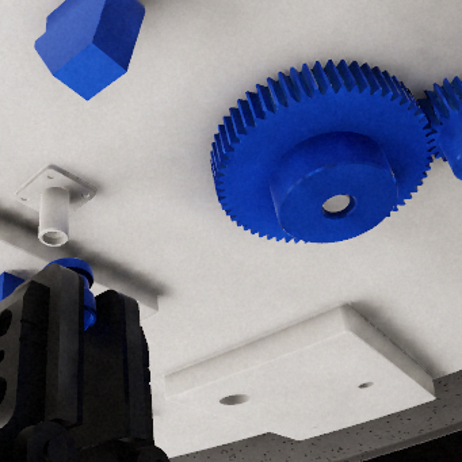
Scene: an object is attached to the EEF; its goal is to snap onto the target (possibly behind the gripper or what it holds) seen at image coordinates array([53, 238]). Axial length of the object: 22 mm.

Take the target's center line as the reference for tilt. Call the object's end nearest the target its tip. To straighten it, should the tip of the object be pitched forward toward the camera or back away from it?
The tip should be pitched forward toward the camera.
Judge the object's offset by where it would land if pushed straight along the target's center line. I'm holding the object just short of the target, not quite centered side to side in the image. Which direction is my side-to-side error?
Rightward.
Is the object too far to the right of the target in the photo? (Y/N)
Y
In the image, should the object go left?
Yes
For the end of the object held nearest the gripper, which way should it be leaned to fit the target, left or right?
left
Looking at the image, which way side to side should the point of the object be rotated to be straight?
Right
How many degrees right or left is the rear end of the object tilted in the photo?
6° right.
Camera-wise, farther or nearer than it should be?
Nearer
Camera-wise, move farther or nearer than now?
Farther
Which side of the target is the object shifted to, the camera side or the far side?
The camera side, 2 mm.
